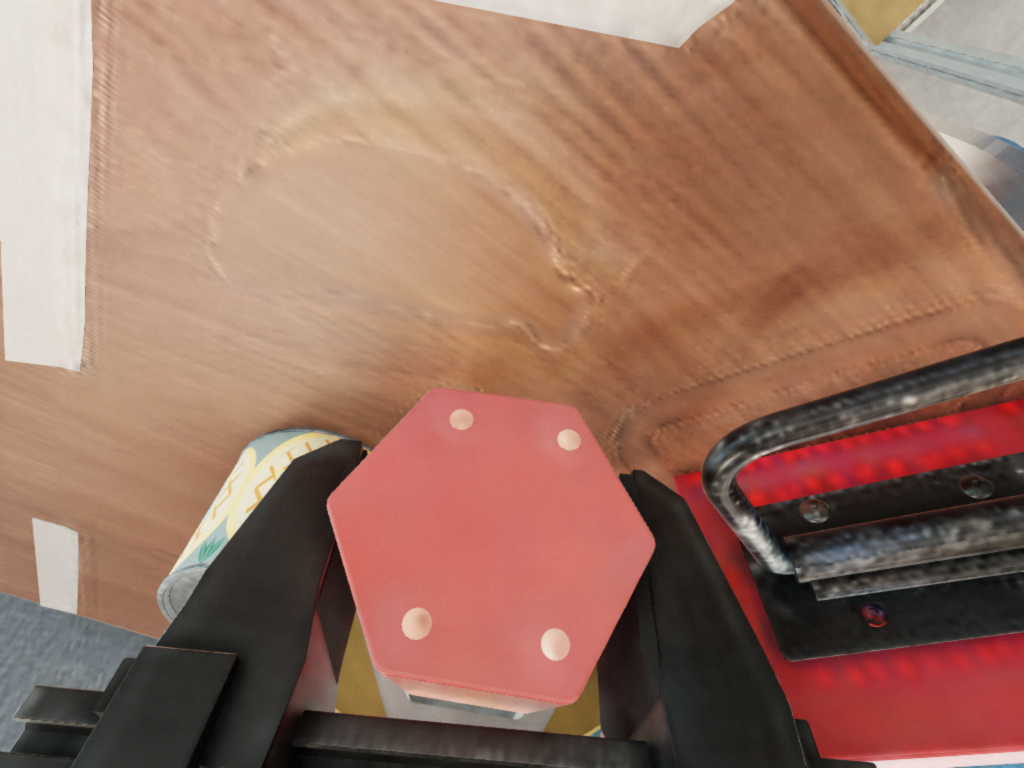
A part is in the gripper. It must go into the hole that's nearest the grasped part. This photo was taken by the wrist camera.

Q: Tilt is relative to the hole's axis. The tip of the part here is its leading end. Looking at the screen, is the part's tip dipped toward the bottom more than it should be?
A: No
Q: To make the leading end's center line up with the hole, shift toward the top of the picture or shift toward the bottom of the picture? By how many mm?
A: up, 0.5 mm
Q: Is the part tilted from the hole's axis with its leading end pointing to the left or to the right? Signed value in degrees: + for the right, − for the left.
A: 1
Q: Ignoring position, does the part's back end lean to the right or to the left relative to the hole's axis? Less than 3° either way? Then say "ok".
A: ok
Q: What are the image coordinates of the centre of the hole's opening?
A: (476, 608)
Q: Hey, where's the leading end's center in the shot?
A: (481, 590)
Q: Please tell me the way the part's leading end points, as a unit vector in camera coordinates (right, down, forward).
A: [-0.09, 0.55, 0.83]
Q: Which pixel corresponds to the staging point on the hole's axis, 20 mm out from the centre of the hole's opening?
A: (481, 581)
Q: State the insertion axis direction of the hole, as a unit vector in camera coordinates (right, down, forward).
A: [-0.11, 0.59, 0.80]
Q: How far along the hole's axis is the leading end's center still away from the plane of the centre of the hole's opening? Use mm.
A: Can't tell exactly from nearly end-on: about 13 to 27 mm. A side view would help.
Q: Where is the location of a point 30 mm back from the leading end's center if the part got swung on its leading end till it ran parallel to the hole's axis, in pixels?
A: (493, 534)
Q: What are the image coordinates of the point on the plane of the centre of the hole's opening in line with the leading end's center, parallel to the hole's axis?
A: (476, 610)
